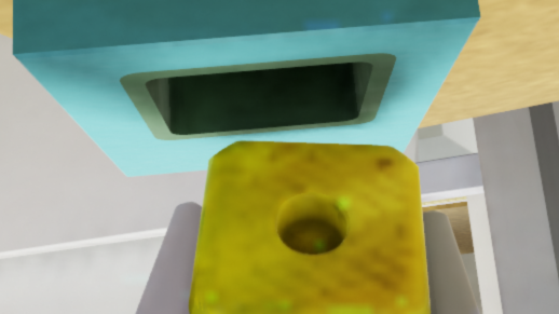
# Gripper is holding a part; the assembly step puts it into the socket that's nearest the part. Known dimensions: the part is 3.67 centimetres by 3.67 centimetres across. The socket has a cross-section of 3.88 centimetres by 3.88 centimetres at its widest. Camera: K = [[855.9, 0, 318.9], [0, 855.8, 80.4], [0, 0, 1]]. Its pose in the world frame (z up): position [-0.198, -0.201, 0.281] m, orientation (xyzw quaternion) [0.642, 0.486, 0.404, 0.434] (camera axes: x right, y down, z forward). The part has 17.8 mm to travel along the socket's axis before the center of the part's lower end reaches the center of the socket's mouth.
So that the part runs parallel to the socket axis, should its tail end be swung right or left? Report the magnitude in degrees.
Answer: Right, 6 degrees
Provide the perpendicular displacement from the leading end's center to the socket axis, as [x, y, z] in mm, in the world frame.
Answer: [-9.1, -5.8, 0.0]
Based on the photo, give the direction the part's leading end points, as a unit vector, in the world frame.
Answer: [0.48, 0.01, -0.88]
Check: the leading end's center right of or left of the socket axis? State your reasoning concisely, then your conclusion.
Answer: Leading end at x=312, y=199, socket at x=262, y=102
Gap along the axis ≈ 17.8 mm
Pushed straight in, it lands at x=303, y=109
Its miss has a component of 39.8 px right
Scale that way ≈ 5.2 px/mm
Offset = 39.8 / 5.2 = 7.7 mm
Answer: Right
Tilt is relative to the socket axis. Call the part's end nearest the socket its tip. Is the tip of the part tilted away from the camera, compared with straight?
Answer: Yes
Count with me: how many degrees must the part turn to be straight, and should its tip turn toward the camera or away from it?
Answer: 28 degrees, toward the camera.
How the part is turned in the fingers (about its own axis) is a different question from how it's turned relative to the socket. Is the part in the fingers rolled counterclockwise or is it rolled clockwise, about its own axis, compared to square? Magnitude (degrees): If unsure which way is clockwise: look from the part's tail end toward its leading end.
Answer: Counterclockwise, 1 degree
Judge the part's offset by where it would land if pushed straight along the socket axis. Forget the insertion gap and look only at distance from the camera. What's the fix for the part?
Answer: Move it toward the camera.
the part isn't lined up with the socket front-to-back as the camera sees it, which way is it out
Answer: back, away from the camera
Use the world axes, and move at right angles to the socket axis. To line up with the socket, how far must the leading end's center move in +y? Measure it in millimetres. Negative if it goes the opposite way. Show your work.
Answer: Move right ≈ -7.6 mm, along [0.22, 0.98, 0.00]
Move away from the camera ≈ -7.6 mm, along [0.98, -0.22, 0.00]
y: -7.6 × 0.98 + -7.6 × -0.22 = -5.8 mm
Answer: -5.8
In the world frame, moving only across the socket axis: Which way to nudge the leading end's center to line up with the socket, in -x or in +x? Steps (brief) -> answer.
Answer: Move right ≈ -7.6 mm, along [0.22, 0.98, 0.00]
Move away from the camera ≈ -7.6 mm, along [0.98, -0.22, 0.00]
x: -7.6 × 0.22 + -7.6 × 0.98 = -9.1 mm
Answer: -x
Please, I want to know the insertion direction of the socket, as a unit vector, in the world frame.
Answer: [0.00, 0.00, -1.00]
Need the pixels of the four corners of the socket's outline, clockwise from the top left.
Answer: x=141, y=79, x=375, y=60, x=357, y=120, x=172, y=136
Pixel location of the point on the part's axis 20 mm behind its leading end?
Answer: x=309, y=291
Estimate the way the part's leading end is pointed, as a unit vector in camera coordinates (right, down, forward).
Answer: [0.02, -0.71, 0.71]
